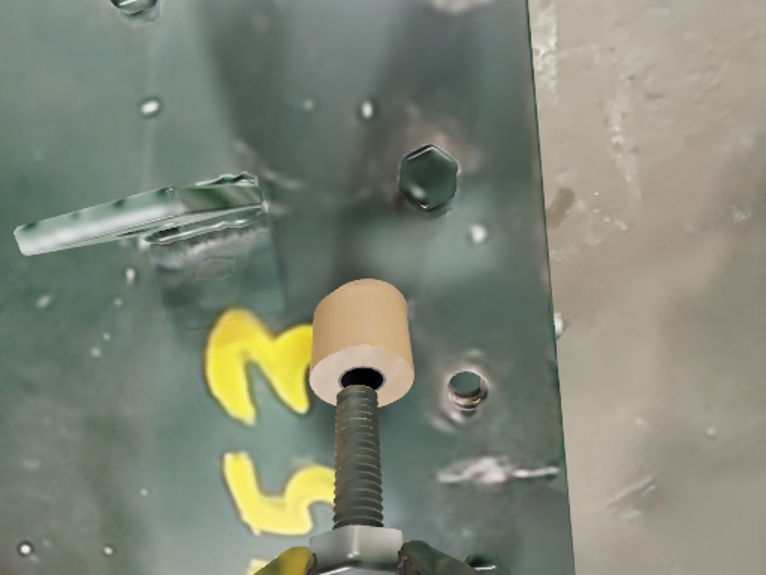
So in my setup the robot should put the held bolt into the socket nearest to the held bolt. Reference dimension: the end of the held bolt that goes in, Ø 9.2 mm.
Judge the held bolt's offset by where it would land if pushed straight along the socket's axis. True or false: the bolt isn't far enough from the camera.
True
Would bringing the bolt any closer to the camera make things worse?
Yes
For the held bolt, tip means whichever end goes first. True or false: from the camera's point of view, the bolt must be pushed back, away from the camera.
True
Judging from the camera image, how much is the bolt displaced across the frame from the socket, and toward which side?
1.3 mm toward the left
